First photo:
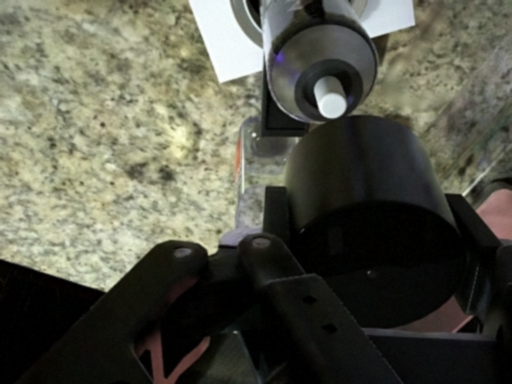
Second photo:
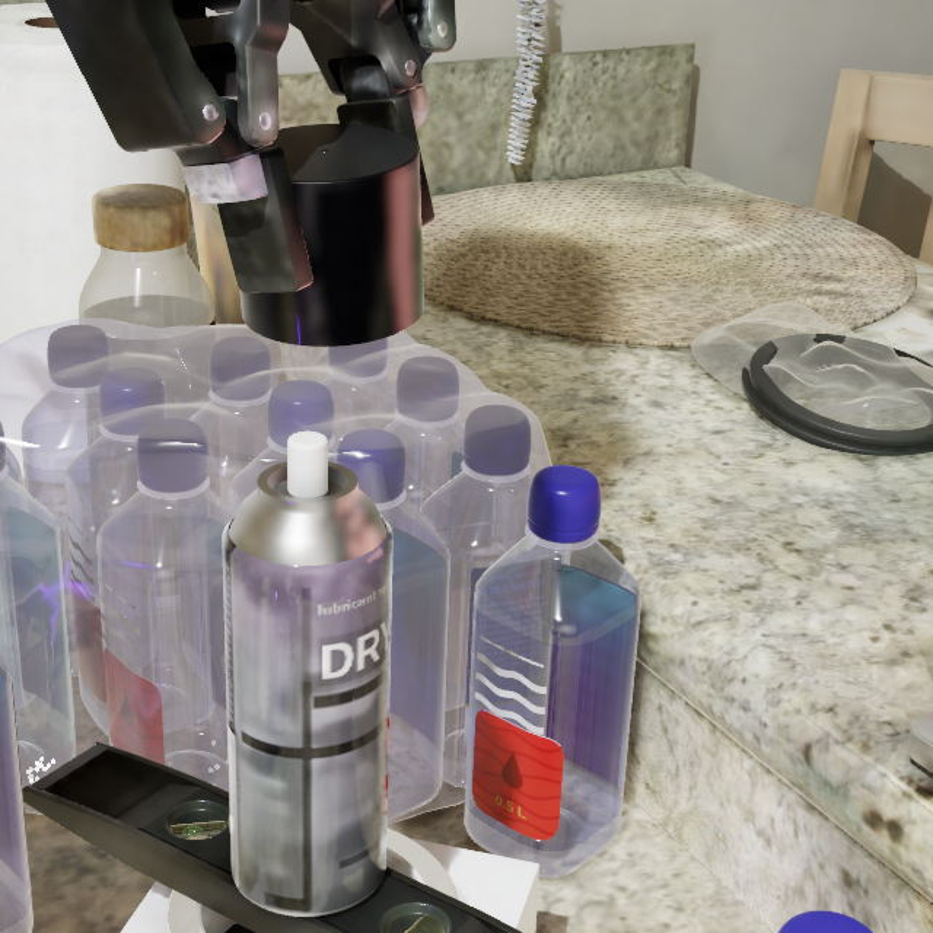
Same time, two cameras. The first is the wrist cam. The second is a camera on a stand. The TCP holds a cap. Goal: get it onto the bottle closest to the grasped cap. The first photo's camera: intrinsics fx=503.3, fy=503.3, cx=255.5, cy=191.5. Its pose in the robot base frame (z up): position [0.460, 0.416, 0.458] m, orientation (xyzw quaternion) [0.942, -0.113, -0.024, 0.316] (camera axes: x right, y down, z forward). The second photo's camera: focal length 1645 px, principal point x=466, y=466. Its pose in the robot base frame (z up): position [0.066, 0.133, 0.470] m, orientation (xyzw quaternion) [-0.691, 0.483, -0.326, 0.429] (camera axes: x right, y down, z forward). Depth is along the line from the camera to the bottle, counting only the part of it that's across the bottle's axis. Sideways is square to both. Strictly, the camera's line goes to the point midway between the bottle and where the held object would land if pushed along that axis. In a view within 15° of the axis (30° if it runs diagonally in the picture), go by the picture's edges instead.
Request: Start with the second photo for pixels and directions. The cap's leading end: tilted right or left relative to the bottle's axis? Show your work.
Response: Leading end at x=333, y=309
30 mm back along its center line: x=327, y=208
If it were straight, that would be at x=333, y=206
The difference has a component of 6.3 px left
At about 3.65 px/mm, that's 6.3 / 3.65 = 1.7 mm
Its back end leans asin(1.7 / 30) = 3° that way, so its leading end points right
Answer: Right

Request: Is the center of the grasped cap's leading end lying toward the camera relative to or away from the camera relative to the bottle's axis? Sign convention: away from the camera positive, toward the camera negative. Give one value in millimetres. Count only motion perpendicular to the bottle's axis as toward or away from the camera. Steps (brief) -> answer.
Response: The second photo: leading end at x=333, y=309, bottle at x=307, y=437
The first photo: leading end at x=355, y=179, bottle at x=333, y=106
Let g be the gap along the axis, d the offset away from the second photo's camera, and s the offset to the right in the second photo
s ≈ 7.5 mm
In the second photo it looks 36.4 mm out along the axis: 0.91 g + 0.41 d = 36.4
In the first photo it looks -0.3 mm across the axis (right is positive): 0.96 d + 0.27 s = -0.3
Solving: g = 41.1 mm, d = -2.4 mm
Answer: -2.4

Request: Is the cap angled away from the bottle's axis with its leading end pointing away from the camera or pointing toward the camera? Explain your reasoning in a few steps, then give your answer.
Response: If it were straight, the cap would be seen about 71° from end-on
It's seen about 67° from end-on
Its back end leans 71 - 67 = 4° toward the camera, so its leading end points away from the camera
Answer: Away
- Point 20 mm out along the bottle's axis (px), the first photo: x=341, y=131
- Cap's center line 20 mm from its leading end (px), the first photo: x=361, y=214
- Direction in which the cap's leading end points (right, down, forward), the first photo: [0.06, -0.59, 0.80]
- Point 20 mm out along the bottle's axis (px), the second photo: x=307, y=374
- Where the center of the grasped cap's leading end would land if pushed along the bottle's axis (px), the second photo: x=333, y=441
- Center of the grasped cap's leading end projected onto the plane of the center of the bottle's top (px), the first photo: x=337, y=122

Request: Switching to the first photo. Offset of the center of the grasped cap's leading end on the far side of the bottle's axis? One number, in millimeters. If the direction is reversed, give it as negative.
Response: 7.9
